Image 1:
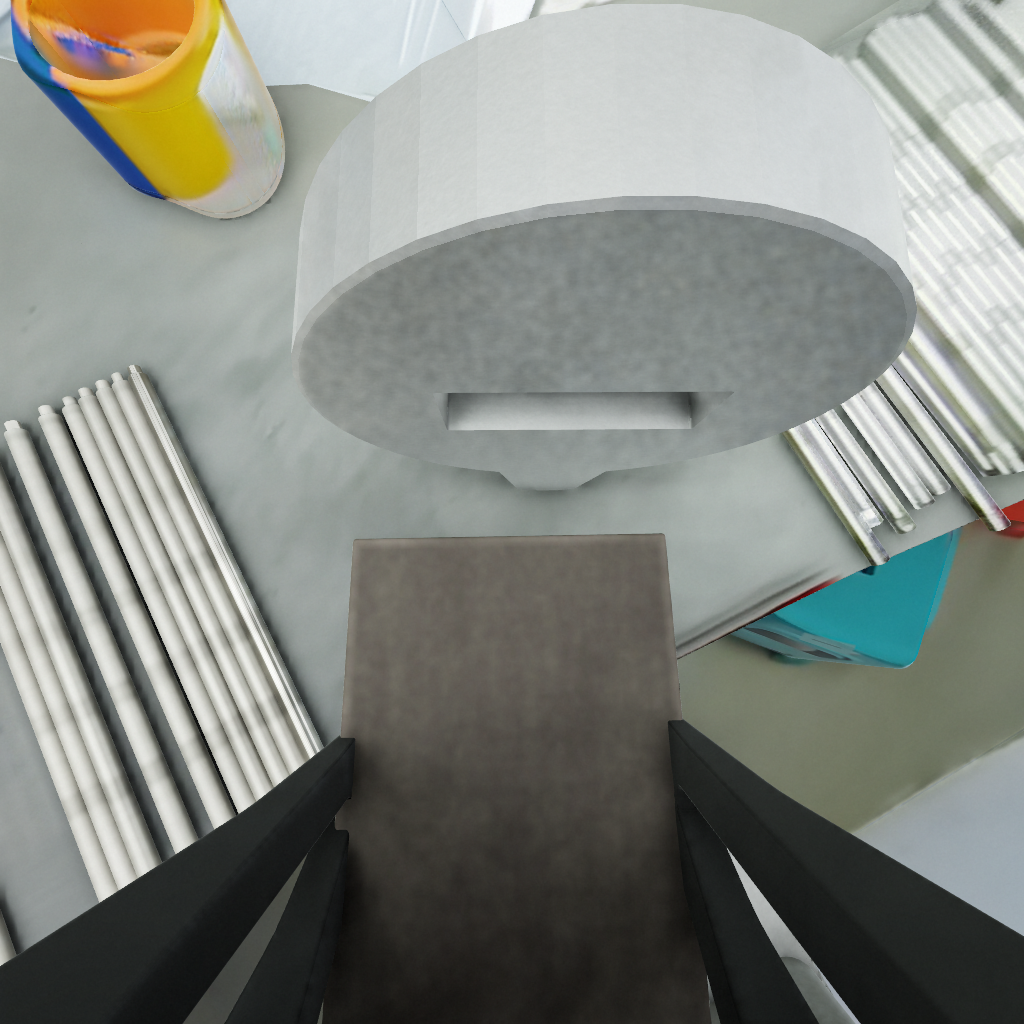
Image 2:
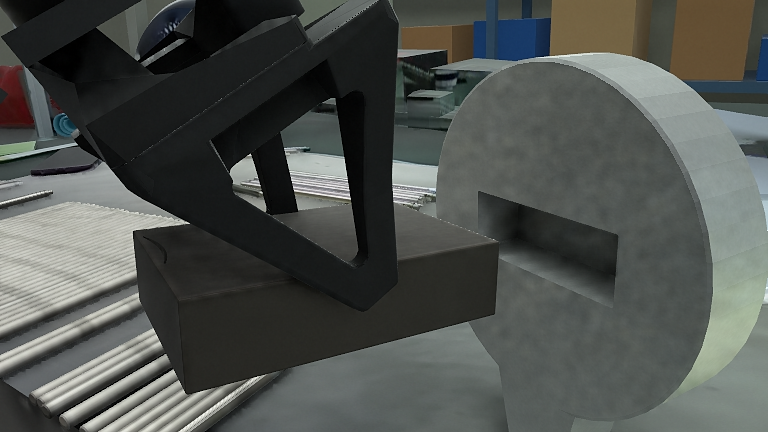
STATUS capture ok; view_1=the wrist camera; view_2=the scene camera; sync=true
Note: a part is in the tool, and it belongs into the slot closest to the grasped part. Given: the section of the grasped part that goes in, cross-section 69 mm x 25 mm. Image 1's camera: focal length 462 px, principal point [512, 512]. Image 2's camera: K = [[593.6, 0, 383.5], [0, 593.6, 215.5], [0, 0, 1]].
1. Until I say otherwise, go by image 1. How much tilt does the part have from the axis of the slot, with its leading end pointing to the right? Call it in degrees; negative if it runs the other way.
-1
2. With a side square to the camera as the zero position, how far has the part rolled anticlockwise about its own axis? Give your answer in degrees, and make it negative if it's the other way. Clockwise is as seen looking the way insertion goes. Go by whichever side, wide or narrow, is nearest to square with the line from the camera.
1
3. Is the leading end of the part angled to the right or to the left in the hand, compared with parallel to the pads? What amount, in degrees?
0 degrees
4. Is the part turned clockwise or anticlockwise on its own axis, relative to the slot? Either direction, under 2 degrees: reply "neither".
neither
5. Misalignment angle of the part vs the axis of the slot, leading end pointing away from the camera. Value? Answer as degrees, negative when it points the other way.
4
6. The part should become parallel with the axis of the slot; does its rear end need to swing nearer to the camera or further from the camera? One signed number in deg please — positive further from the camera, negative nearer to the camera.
4
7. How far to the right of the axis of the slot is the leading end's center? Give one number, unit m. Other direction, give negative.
-0.017
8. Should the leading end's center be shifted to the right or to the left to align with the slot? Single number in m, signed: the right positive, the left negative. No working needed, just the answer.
0.017
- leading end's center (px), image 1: [509, 544]
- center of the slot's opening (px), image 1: [576, 412]
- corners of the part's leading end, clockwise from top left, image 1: [352, 538], [666, 532], [637, 549], [383, 554]
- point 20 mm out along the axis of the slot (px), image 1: [578, 489]
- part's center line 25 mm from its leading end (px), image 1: [511, 650]
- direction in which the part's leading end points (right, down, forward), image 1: [-0.02, -0.97, 0.23]
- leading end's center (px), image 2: [435, 250]
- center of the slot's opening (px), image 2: [537, 242]
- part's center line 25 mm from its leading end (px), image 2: [376, 260]
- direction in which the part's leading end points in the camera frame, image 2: [0.86, -0.12, 0.49]
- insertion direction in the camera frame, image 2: [0.86, -0.19, 0.47]
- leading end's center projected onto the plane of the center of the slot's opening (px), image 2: [506, 231]
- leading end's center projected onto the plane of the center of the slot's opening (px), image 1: [508, 413]
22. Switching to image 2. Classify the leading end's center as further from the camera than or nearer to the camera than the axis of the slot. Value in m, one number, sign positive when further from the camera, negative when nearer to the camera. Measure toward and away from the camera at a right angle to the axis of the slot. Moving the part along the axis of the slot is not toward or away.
0.016
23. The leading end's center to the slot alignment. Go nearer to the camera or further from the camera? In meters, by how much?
nearer, 0.016 m
